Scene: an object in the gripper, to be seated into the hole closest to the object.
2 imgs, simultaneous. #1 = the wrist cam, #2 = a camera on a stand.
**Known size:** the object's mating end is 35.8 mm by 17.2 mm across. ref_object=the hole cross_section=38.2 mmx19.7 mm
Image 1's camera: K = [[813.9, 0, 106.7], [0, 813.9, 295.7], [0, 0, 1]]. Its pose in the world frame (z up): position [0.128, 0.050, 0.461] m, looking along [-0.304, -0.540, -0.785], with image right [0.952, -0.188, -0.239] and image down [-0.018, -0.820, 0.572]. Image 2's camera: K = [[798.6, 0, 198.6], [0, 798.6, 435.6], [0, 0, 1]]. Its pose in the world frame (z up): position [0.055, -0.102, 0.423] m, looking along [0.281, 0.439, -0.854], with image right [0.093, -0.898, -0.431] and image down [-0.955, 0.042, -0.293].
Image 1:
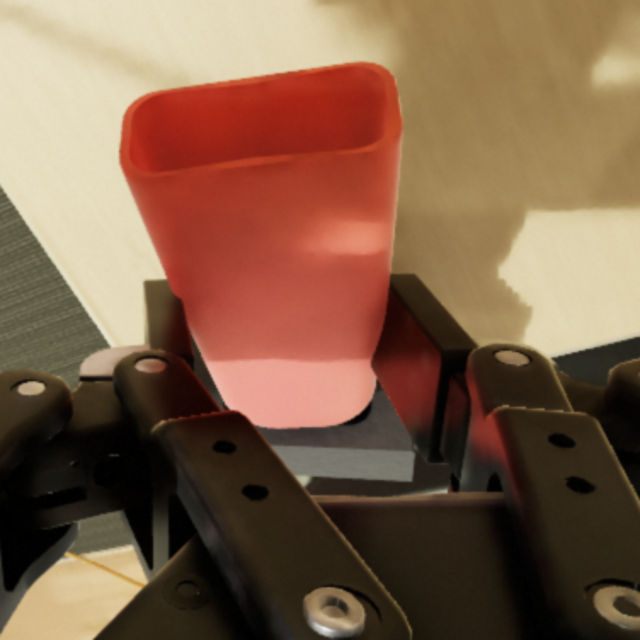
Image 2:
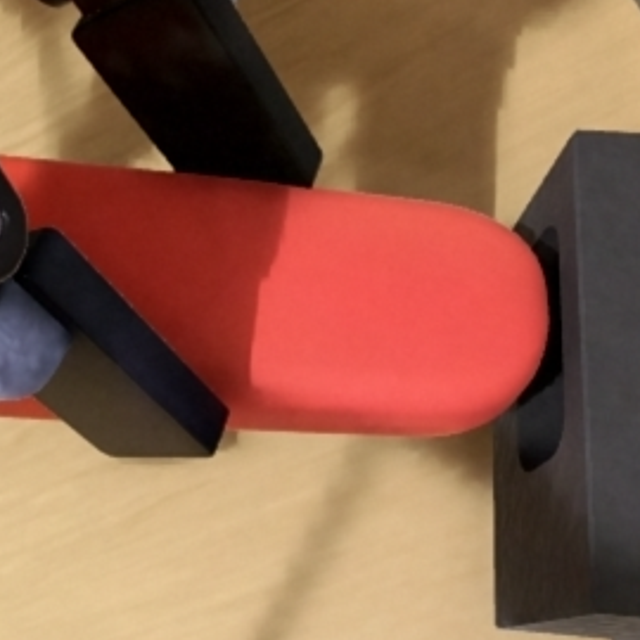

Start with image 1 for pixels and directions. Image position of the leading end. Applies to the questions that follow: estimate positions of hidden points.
(300, 402)

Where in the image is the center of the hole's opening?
(295, 388)

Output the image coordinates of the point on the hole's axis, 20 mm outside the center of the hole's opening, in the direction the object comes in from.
(289, 352)

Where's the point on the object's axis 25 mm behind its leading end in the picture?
(292, 358)

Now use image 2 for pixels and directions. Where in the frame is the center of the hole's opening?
(537, 350)

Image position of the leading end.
(534, 327)

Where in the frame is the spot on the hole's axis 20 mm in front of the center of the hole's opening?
(410, 341)

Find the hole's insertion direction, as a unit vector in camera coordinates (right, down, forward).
[0.99, 0.08, -0.07]

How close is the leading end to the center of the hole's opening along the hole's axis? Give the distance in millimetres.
2 mm

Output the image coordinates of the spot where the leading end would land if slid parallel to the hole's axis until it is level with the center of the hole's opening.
(549, 328)

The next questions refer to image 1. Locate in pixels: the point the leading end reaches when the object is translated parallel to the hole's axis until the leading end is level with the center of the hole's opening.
(300, 406)

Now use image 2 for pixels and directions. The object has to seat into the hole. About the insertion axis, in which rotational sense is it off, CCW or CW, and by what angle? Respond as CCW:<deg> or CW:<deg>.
CCW:5

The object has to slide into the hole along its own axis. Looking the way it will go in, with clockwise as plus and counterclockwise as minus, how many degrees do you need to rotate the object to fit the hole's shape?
+5°

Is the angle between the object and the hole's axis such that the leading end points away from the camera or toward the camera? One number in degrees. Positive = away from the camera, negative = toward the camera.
0

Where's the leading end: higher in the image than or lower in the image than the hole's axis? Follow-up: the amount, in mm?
Higher, 3 mm

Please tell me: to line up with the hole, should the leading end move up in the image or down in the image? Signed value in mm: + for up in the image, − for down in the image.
-3

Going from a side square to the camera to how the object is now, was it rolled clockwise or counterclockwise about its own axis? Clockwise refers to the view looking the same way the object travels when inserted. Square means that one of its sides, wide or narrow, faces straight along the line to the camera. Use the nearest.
Counterclockwise

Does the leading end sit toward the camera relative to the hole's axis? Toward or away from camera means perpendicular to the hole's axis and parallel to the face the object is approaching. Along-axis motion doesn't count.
Yes

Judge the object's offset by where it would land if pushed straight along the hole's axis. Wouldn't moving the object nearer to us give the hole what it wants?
No

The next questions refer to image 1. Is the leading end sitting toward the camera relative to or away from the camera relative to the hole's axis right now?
Toward

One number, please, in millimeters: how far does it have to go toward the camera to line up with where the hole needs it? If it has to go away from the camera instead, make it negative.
-5 mm

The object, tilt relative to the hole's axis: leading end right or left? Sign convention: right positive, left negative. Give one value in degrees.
0
